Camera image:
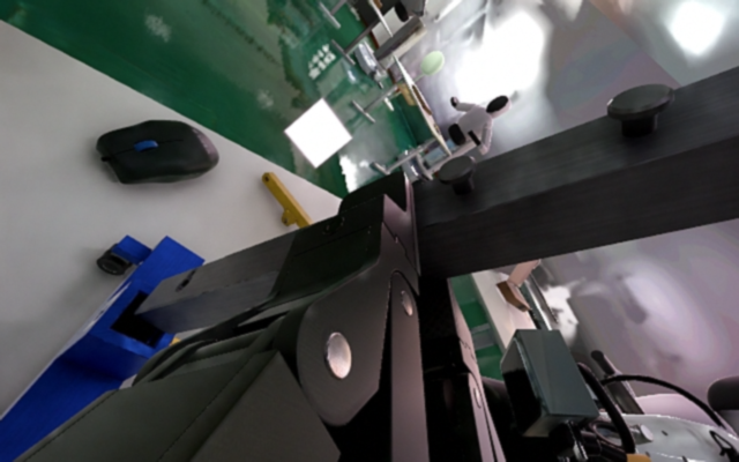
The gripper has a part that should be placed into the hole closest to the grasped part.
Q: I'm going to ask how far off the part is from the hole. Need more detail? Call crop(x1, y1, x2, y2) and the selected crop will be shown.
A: crop(80, 210, 280, 410)
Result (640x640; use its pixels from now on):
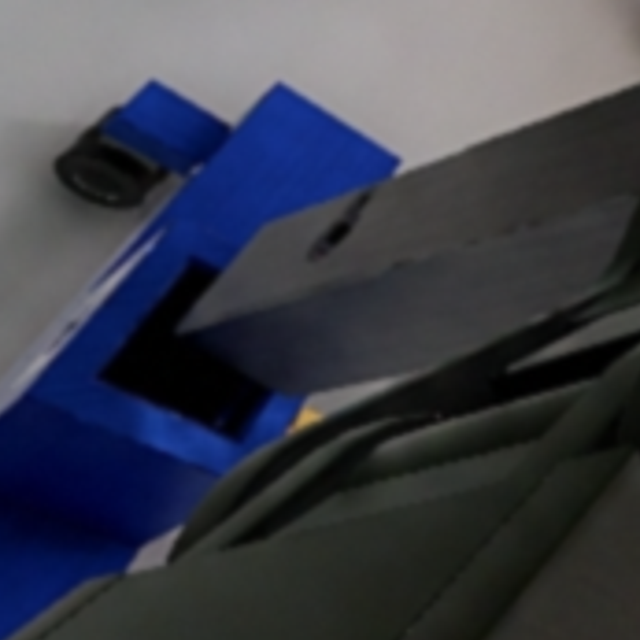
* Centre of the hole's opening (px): (214, 347)
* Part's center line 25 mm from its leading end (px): (371, 283)
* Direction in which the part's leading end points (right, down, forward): [-0.85, 0.27, 0.44]
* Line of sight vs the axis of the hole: 26 degrees
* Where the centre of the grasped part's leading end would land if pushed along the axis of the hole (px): (243, 333)
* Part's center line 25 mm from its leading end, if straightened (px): (360, 252)
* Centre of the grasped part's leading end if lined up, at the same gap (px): (248, 324)
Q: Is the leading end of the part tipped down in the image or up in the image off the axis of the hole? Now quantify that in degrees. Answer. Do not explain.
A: Up, 7 degrees
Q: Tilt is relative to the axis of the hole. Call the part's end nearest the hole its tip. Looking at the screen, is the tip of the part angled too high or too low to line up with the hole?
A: Too high
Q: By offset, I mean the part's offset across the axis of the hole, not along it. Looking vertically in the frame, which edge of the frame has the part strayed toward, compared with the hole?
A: The top edge
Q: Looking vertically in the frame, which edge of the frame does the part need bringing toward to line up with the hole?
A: The bottom edge
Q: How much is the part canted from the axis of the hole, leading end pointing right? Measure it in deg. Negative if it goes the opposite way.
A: -8
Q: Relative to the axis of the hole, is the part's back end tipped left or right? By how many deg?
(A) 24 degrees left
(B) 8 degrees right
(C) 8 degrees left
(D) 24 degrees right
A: B
